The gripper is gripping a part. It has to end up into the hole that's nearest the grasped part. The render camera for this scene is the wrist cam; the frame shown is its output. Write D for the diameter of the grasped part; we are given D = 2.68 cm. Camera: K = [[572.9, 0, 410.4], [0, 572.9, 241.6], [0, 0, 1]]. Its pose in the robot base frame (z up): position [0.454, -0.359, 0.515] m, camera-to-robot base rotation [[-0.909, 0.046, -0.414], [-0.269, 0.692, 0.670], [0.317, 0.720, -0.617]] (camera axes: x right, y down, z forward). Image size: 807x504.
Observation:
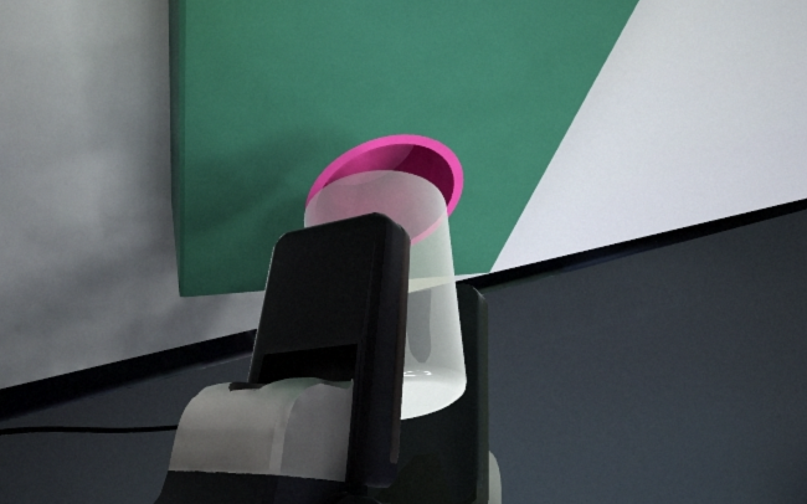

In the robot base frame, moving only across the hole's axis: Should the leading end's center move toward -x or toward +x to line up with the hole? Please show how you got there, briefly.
Move to the right ≈ 3.0 mm, along [-0.87, -0.50, 0.00]
Move further from the camera ≈ 3.2 mm, along [-0.50, 0.87, 0.00]
x: 3.0 × -0.87 + 3.2 × -0.5 = -4.2 mm
Final answer: -x

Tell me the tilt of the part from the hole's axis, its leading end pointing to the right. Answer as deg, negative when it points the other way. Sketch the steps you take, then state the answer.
Leading end at (375, 216)
10 mm back along its center line: (381, 261)
If it were straight, that would be at (391, 255)
The difference has a component of 11.8 px to the left
At about 5.6 px/mm, that's 11.8 / 5.6 = 2.1 mm
Its tail end leans asin(2.1 / 10) = 12° that way, so its leading end points to the right
Final answer: +12

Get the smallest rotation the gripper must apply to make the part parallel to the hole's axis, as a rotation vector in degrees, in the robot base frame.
[10, -8, 0]

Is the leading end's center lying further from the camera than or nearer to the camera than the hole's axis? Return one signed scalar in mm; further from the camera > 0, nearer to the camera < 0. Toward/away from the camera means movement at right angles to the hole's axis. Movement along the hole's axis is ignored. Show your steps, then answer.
Leading end at (375, 216), hole at (386, 201)
Gap along the axis ≈ 5.3 mm
Pushed straight in, it lands at (368, 197)
Its miss has a component of 11.2 px nearer to the camera
Scale that way ≈ 3.5 px/mm
Offset = 11.2 / 3.5 = 3.2 mm
Final answer: -3.2

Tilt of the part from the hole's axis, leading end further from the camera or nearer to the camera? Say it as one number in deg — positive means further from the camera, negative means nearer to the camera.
-5

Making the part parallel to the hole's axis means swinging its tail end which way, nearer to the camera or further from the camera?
nearer

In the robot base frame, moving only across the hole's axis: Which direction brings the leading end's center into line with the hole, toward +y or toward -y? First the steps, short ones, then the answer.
Move to the right ≈ 3.0 mm, along [-0.87, -0.50, 0.00]
Move further from the camera ≈ 3.2 mm, along [-0.50, 0.87, 0.00]
y: 3.0 × -0.5 + 3.2 × 0.87 = 1.3 mm
Final answer: +y

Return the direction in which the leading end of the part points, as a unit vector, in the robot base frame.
[-0.14, -0.18, -0.97]

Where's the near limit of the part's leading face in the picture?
(355, 173)

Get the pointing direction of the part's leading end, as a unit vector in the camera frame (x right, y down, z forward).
[-0.13, -0.83, 0.54]

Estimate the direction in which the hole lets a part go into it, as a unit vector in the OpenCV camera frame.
[-0.32, -0.72, 0.62]
